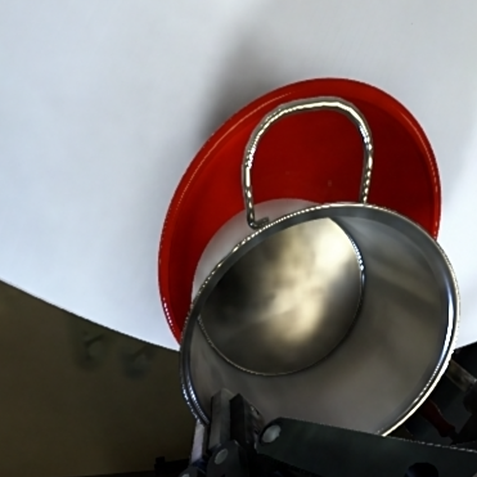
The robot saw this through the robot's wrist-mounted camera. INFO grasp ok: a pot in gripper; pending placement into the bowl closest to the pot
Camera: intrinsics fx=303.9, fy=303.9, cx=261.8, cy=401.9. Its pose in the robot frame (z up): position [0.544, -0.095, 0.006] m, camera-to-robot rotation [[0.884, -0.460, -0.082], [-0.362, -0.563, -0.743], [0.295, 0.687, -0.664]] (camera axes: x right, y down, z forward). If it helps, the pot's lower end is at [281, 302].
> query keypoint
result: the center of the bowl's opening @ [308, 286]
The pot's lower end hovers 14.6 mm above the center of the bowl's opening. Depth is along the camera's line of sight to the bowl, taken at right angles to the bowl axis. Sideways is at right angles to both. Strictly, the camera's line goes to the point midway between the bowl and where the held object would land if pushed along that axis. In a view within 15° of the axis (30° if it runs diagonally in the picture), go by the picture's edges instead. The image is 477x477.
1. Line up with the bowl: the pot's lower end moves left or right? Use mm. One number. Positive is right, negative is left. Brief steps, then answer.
Leading end at [281, 302], bowl at [308, 286]
Gap along the axis ≈ 14.6 mm
Pushed straight in, it lands at [272, 290]
Its miss has a component of 30.4 px left
Scale that way ≈ 1.89 px/mm
Offset = 30.4 / 1.89 = 16.1 mm
Final answer: 16.1

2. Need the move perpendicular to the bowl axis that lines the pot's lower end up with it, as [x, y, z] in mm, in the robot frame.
[19.6, -9.1, 0.0]

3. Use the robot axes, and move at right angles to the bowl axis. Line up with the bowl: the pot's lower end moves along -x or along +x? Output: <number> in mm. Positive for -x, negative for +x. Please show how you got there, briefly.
Move right ≈ 16.1 mm, along [0.96, 0.29, 0.00]
Move to the far side ≈ 14.4 mm, along [0.29, -0.96, 0.00]
x: 16.1 × 0.96 + 14.4 × 0.29 = 19.6 mm
Final answer: -19.6

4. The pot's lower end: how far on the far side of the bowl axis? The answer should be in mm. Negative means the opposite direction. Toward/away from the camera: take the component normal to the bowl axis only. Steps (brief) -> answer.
Leading end at [281, 302], bowl at [308, 286]
Gap along the axis ≈ 14.6 mm
Pushed straight in, it lands at [272, 290]
Its miss has a component of 22.2 px to the near side
Scale that way ≈ 1.53 px/mm
Offset = 22.2 / 1.53 = 14.5 mm
Final answer: -14.5

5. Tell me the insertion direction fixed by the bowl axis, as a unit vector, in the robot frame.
[0.00, 0.00, -1.00]

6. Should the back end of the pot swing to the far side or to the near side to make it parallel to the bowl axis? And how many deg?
far side, 12°

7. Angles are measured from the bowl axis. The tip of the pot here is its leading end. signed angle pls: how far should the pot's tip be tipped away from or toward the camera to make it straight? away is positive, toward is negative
-12°

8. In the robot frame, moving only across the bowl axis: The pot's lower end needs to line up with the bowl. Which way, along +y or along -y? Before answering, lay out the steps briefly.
Move right ≈ 16.1 mm, along [0.96, 0.29, 0.00]
Move to the far side ≈ 14.4 mm, along [0.29, -0.96, 0.00]
y: 16.1 × 0.29 + 14.4 × -0.96 = -9.2 mm
Final answer: -y

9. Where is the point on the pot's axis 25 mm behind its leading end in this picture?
[293, 321]

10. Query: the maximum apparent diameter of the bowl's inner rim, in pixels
312 px

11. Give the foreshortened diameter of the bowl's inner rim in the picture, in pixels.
243 px

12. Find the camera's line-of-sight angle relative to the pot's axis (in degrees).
22°

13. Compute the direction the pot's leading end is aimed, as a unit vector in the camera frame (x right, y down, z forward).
[-0.16, -0.59, 0.79]
